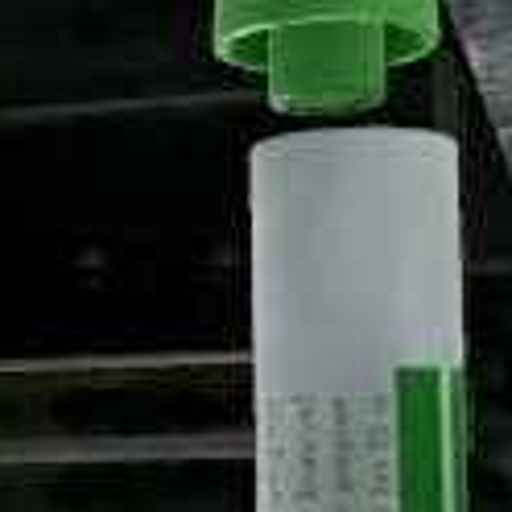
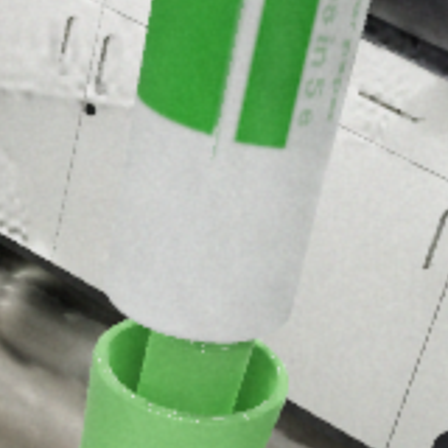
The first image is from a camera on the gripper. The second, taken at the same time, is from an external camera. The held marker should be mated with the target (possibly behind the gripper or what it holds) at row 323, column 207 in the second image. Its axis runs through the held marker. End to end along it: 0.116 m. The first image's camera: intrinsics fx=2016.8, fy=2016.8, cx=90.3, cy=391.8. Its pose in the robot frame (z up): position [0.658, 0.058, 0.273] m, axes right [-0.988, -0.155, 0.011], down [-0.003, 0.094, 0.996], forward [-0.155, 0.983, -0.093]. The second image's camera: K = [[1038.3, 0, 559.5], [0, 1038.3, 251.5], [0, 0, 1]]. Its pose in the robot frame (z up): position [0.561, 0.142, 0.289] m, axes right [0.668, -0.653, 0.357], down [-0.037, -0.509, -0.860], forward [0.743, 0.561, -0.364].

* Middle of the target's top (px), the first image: (326, 104)
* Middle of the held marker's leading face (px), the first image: (352, 142)
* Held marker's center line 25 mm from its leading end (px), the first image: (360, 444)
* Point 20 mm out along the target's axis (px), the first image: (332, 343)
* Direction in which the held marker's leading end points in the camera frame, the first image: [-0.02, -1.00, 0.03]
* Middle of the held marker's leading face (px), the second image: (199, 299)
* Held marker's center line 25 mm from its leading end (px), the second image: (253, 46)
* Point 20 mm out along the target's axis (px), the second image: (258, 137)
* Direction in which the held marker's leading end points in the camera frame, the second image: [-0.30, 0.89, 0.34]
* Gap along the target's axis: 3.3 mm
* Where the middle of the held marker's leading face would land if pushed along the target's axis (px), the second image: (191, 328)
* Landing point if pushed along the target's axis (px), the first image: (351, 102)
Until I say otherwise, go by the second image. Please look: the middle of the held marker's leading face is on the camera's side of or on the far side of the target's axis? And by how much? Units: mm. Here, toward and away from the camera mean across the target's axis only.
Camera's side, 1.7 mm
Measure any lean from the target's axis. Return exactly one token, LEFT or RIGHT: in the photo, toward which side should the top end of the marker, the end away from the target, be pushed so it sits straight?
RIGHT
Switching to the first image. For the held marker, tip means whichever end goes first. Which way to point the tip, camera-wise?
Away from the camera.
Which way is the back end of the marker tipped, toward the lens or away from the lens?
Away from the lens
